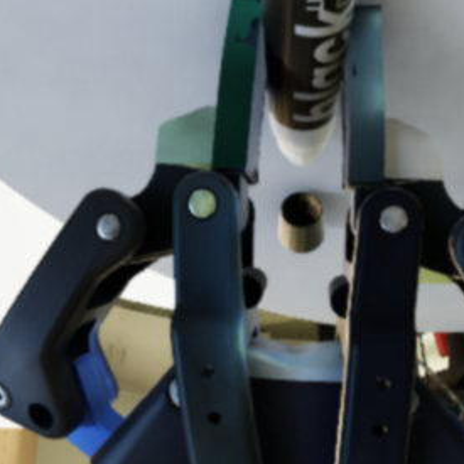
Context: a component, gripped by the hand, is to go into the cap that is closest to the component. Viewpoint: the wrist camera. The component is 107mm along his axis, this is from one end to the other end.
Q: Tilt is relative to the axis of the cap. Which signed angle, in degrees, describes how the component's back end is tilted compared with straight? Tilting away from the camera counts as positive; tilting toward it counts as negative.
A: -5°
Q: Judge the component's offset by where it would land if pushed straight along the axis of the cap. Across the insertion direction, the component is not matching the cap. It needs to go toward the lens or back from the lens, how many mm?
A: Back from the lens, 2.2 mm.
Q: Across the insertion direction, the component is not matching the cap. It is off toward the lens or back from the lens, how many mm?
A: Toward the lens, 2.2 mm.
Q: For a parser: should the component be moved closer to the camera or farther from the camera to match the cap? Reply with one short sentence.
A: It should be moved farther from the camera.
